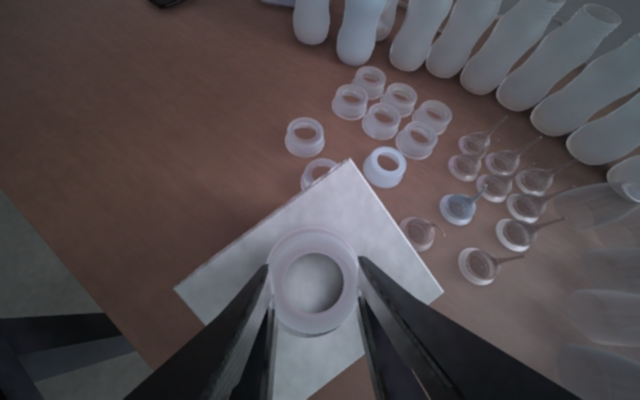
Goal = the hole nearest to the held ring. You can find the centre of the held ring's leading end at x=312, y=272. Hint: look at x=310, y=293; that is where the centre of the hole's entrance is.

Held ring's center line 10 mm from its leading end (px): x=313, y=278
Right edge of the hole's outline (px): x=356, y=286
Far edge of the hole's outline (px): x=315, y=337
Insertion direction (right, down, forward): [-0.09, -0.07, 0.99]
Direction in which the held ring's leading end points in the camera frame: [-0.06, 0.08, 0.99]
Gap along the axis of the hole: 4.9 mm
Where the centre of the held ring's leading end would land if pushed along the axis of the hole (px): x=312, y=268
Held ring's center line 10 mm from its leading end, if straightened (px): x=314, y=281
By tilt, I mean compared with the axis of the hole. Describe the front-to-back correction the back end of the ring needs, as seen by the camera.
Leaning away from the camera
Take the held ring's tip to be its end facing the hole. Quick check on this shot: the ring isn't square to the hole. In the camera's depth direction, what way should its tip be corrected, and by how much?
Toward the camera, 8.5°
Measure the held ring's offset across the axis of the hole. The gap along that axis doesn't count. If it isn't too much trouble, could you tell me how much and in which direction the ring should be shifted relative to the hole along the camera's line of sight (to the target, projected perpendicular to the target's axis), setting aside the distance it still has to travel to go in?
12.4 mm away from the camera
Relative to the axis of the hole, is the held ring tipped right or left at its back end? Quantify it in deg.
0.4° left
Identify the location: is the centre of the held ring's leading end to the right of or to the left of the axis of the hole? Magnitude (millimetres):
2.3 mm right
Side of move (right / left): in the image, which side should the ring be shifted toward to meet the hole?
Left
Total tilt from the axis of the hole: 8.5°
